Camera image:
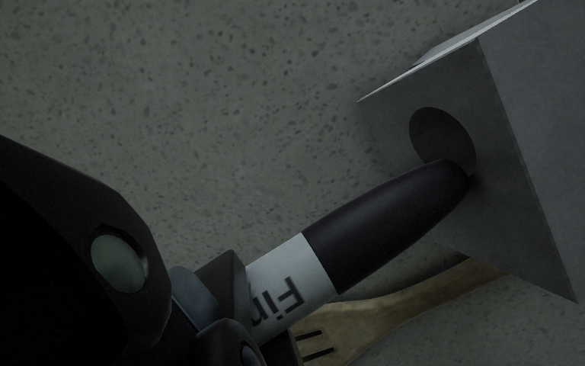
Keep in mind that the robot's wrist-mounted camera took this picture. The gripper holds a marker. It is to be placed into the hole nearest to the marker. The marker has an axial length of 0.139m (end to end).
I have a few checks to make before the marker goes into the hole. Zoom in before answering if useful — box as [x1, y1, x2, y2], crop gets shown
[225, 0, 585, 360]
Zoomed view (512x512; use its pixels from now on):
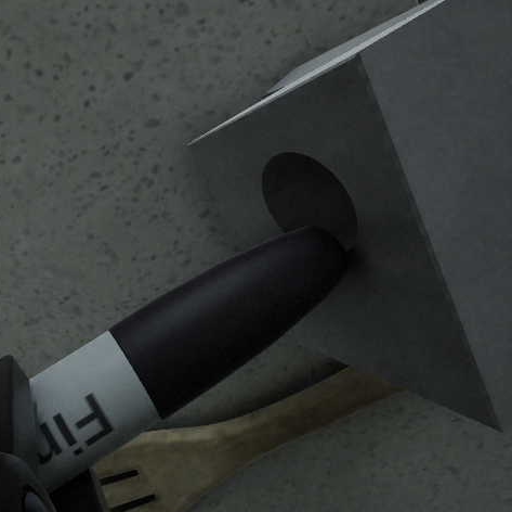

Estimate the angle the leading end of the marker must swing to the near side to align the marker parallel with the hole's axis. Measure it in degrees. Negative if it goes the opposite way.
-1

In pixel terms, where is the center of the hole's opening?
(304, 206)

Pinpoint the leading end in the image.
(324, 250)

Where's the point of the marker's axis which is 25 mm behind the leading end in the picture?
(234, 308)

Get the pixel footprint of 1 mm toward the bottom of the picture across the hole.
4.4

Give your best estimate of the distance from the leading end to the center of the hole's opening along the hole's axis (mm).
2 mm
